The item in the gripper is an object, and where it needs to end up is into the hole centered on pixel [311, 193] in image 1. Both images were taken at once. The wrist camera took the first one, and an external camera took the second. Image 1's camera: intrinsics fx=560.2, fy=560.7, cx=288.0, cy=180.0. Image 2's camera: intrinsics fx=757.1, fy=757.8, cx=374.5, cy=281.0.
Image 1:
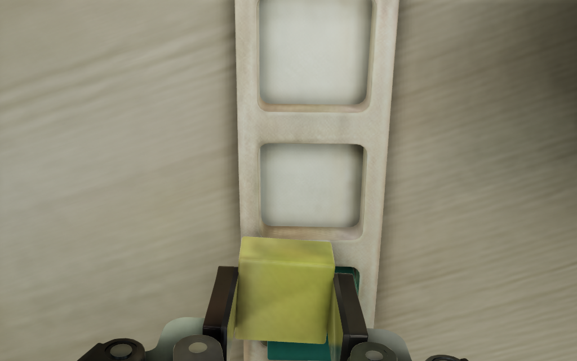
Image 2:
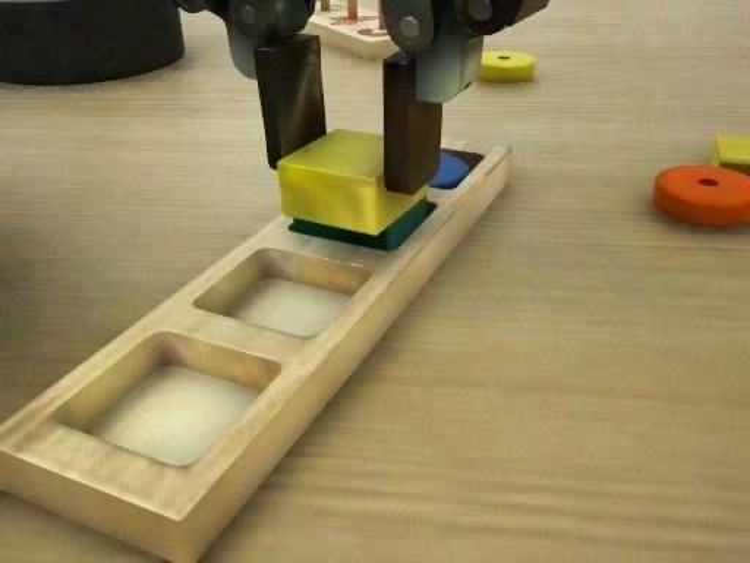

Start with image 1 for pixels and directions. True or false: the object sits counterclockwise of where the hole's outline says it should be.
False.

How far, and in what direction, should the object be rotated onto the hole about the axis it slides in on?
4 degrees counterclockwise

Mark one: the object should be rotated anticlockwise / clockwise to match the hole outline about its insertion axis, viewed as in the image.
anticlockwise

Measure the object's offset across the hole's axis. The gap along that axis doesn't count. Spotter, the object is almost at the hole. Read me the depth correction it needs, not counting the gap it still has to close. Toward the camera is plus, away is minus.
+26 mm

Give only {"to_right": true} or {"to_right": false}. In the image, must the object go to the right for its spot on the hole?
{"to_right": true}

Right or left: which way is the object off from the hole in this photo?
It's off to the left.

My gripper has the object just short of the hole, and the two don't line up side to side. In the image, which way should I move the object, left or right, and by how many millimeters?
Right, 11 mm
